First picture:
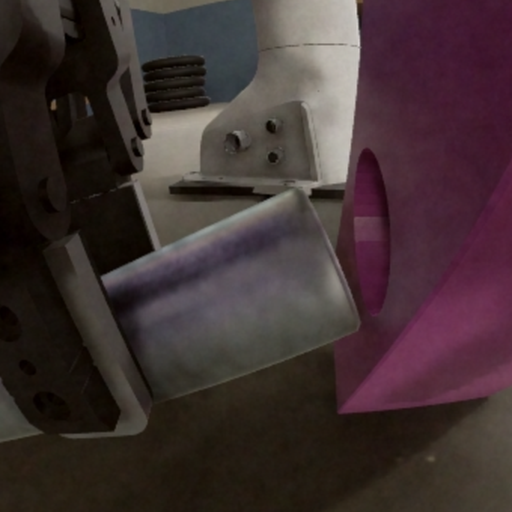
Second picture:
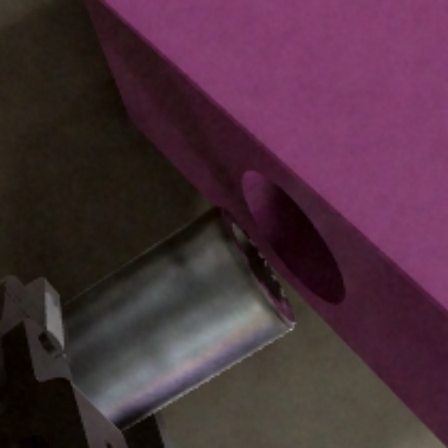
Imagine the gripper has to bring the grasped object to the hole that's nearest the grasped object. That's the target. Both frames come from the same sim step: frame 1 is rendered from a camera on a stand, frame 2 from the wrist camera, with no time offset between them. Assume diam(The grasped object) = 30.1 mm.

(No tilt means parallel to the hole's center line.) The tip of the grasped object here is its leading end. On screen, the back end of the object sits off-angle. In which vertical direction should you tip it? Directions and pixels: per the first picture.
Up
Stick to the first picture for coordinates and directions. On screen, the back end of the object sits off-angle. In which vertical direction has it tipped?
Down
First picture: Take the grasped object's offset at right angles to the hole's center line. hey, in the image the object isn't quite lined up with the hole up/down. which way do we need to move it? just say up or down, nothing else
up
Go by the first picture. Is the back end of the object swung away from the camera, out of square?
Yes
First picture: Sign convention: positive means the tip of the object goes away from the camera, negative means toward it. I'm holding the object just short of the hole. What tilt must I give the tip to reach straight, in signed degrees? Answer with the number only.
3
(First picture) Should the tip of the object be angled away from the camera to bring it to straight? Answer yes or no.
yes
